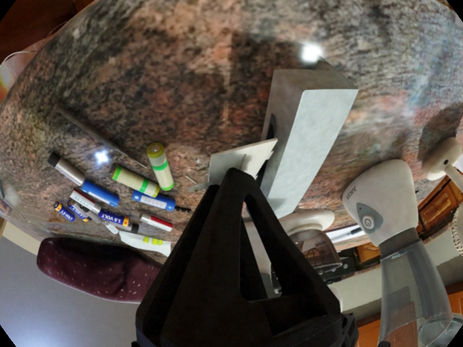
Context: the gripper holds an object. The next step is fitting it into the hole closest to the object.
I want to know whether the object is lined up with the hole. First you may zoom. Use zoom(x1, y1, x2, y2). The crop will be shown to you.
zoom(190, 80, 330, 220)
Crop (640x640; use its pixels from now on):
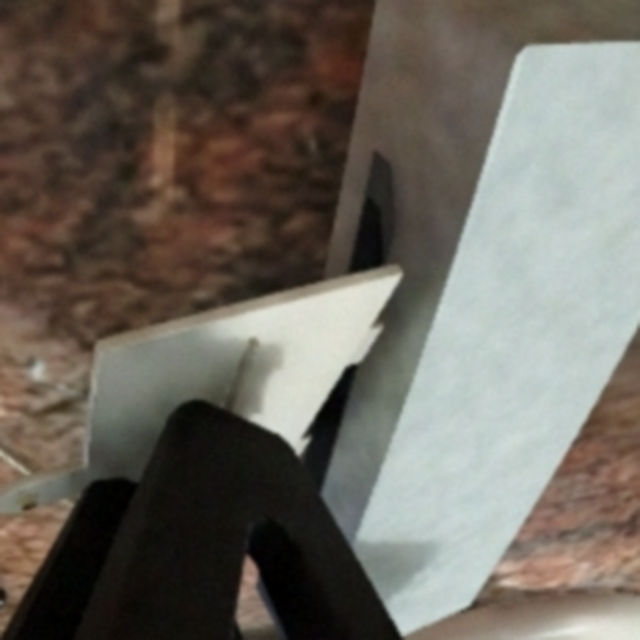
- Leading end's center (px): (333, 399)
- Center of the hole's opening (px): (333, 394)
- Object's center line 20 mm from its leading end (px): (188, 445)
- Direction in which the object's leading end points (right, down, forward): [0.91, -0.28, 0.30]
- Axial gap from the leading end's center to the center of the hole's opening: 1.5 mm
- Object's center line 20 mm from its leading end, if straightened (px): (187, 444)
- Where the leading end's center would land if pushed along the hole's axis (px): (343, 396)
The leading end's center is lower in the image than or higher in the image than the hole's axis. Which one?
Lower
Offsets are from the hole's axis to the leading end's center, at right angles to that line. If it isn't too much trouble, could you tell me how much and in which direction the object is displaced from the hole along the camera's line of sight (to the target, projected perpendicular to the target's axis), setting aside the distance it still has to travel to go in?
2.6 mm toward the camera
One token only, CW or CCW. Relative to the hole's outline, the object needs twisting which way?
CCW
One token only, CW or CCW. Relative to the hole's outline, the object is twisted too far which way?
CW
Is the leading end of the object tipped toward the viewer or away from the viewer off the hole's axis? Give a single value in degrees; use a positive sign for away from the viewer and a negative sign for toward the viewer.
+1
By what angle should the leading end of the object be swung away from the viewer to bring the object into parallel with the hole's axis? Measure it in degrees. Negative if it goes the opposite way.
-1
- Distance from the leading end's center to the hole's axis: 2.7 mm
